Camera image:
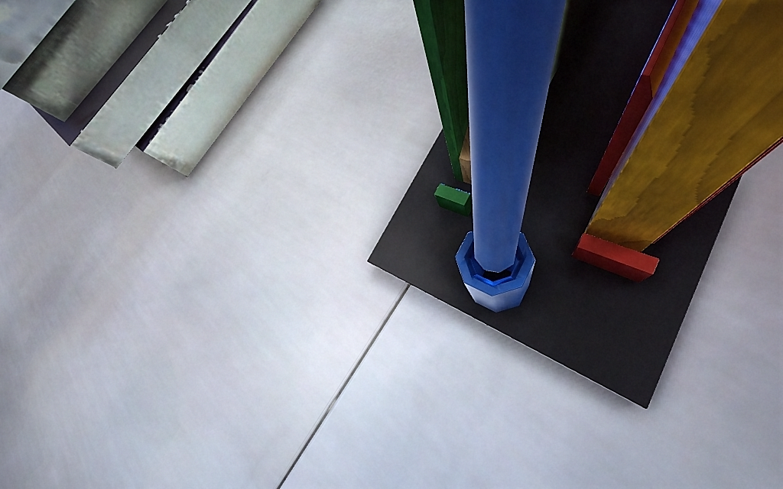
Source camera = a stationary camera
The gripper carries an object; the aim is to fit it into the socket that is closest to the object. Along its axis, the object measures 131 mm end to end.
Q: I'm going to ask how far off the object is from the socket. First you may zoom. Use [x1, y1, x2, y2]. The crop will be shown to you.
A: [450, 210, 570, 330]
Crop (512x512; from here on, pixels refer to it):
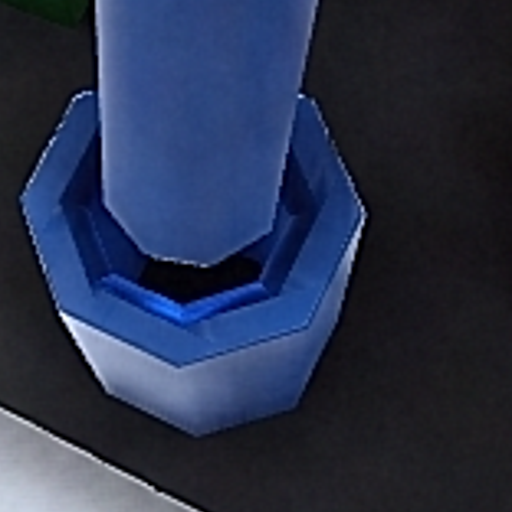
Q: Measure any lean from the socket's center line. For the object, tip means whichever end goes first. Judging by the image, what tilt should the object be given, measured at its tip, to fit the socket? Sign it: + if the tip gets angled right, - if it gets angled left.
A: 5°
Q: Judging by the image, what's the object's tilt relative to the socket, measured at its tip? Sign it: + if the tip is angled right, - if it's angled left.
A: -5°
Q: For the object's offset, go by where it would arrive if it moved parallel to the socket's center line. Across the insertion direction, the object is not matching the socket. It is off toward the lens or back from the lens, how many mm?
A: Toward the lens, 0.8 mm.
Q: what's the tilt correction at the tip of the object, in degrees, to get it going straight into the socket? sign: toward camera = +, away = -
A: -10°
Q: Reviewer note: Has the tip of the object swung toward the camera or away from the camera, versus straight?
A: The tip has swung 10° toward the camera.
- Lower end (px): (189, 211)
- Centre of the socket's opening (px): (185, 204)
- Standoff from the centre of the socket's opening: 1.0 mm
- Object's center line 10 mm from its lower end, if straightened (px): (181, 158)
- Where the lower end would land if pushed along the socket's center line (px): (190, 216)
